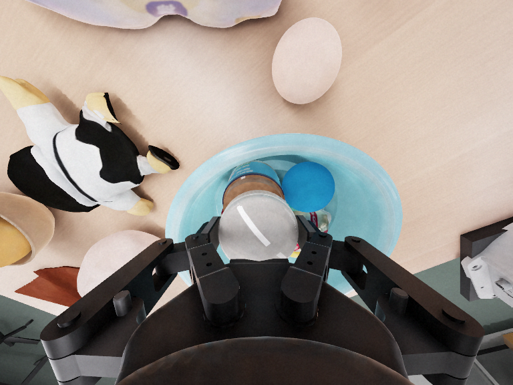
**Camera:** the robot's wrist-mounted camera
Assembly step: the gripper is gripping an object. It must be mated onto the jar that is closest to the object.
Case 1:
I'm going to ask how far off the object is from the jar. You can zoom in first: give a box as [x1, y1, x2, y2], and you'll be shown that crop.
[200, 160, 320, 280]
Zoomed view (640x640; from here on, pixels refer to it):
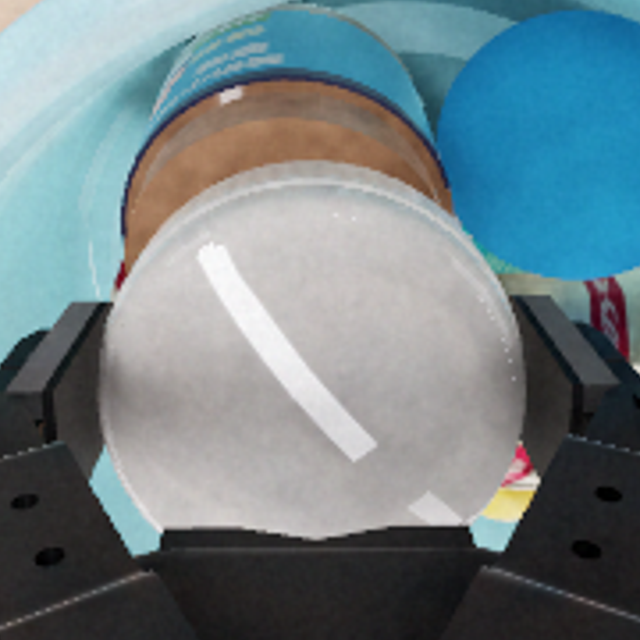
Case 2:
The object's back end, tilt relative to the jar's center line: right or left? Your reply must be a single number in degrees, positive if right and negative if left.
-0.4
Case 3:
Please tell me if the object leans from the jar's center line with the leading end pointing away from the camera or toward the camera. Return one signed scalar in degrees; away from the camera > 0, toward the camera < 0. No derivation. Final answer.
15.0
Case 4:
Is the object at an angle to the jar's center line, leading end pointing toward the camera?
no
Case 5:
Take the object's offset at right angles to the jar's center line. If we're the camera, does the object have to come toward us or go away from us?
toward us
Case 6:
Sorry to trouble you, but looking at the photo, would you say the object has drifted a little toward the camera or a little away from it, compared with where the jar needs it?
away
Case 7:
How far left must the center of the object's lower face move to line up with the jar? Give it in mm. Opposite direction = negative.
4.0
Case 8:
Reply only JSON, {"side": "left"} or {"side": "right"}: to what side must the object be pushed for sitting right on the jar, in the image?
{"side": "left"}
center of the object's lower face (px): [310, 348]
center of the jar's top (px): [287, 268]
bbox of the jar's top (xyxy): [125, 118, 450, 392]
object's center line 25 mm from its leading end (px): [312, 415]
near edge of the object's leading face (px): [308, 159]
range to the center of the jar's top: 16.0 cm
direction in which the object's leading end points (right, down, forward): [0.00, -0.21, 0.98]
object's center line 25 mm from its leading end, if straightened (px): [313, 450]
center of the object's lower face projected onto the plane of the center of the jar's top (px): [309, 306]
